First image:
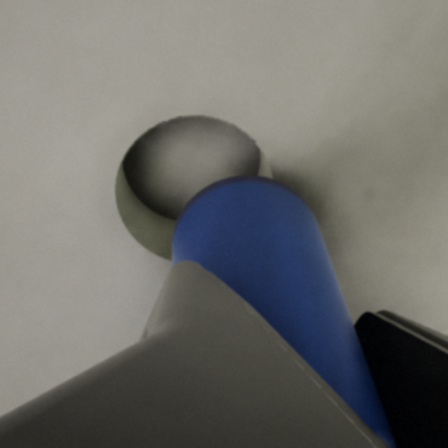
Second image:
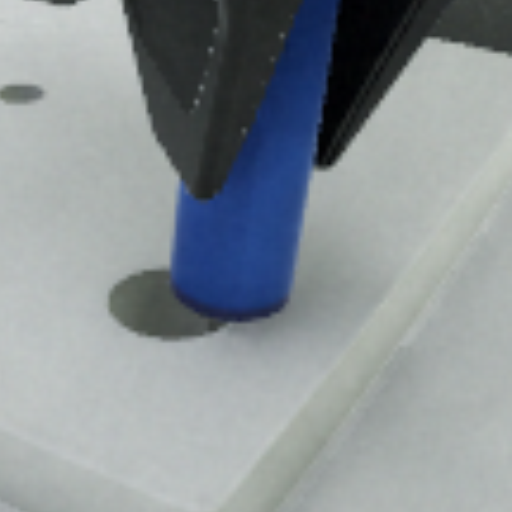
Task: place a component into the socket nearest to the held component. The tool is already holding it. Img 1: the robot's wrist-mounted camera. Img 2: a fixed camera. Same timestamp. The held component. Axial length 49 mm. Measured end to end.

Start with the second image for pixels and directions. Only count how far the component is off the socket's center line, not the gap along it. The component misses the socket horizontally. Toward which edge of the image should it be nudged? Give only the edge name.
left
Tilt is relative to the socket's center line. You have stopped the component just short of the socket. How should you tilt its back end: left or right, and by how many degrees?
Left, 3°
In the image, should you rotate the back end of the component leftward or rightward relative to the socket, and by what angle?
Leftward, 3°
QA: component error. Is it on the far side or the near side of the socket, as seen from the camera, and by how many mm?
Far side, 1.0 mm
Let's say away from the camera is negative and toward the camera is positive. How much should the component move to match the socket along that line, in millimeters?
+1.0 mm
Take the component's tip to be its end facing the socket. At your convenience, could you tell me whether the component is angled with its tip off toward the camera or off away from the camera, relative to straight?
Away
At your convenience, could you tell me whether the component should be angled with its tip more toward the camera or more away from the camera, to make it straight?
Toward
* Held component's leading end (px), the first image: (246, 241)
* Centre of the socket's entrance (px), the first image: (195, 191)
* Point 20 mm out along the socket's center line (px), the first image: (203, 260)
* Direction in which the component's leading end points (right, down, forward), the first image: [-0.19, -0.40, 0.90]
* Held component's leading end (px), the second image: (230, 286)
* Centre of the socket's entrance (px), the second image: (172, 301)
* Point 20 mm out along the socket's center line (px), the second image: (175, 164)
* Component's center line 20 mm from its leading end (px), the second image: (246, 153)
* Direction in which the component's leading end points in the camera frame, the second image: [-0.10, 0.90, 0.42]
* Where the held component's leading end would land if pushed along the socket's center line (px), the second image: (229, 299)
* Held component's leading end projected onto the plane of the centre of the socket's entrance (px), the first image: (244, 235)
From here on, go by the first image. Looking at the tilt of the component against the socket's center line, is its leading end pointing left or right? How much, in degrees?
Right, 1 degree
